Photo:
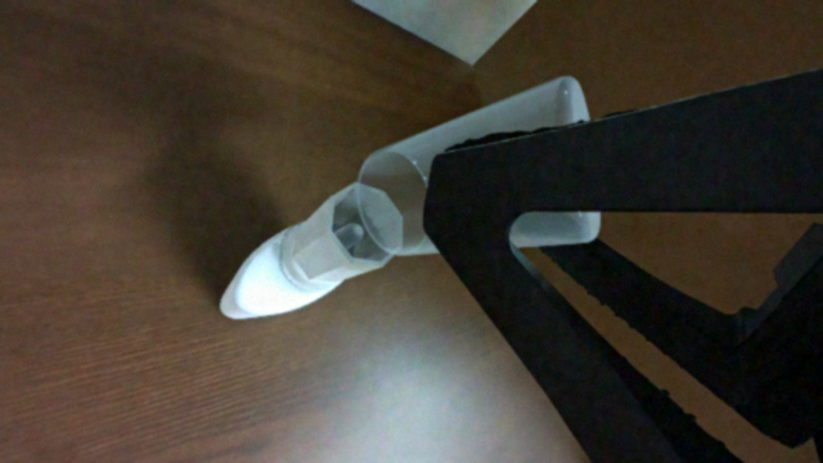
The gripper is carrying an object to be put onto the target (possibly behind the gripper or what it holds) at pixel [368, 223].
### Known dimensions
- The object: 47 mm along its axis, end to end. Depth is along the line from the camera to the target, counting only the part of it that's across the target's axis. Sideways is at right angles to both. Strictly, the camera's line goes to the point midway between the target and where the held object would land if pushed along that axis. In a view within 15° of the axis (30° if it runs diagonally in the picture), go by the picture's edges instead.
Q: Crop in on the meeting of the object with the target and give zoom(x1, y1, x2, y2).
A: zoom(290, 110, 470, 290)
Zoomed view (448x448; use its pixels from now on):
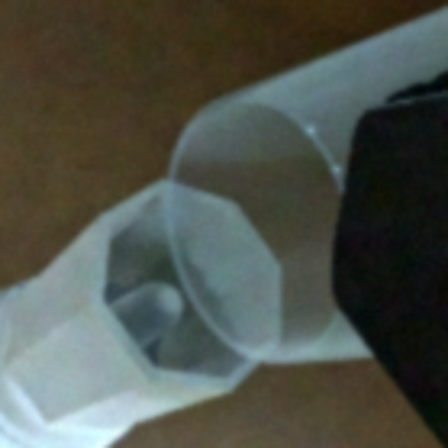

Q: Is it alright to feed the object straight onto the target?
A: No. Swing the object's rear end 14.2 deg toward the top of the picture and 4.3 deg nearer to the camera, pivoting on its leading end. Shift the object 8.9 mm nearer to the camera. Then push it straight on.

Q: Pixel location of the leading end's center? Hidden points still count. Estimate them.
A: x=273, y=228

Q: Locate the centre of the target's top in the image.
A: x=196, y=283

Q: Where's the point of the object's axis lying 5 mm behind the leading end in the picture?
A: x=306, y=221

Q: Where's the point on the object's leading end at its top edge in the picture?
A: x=222, y=96

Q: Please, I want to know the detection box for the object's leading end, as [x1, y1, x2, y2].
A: [164, 93, 354, 363]

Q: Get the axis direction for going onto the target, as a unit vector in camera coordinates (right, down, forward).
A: [-0.60, 0.27, 0.75]

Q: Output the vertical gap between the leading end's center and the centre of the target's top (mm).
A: 6.5

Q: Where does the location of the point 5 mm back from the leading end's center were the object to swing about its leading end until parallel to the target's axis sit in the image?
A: x=299, y=212

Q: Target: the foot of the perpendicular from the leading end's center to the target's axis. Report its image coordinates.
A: x=225, y=265

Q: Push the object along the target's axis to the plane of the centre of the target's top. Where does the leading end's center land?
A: x=244, y=247
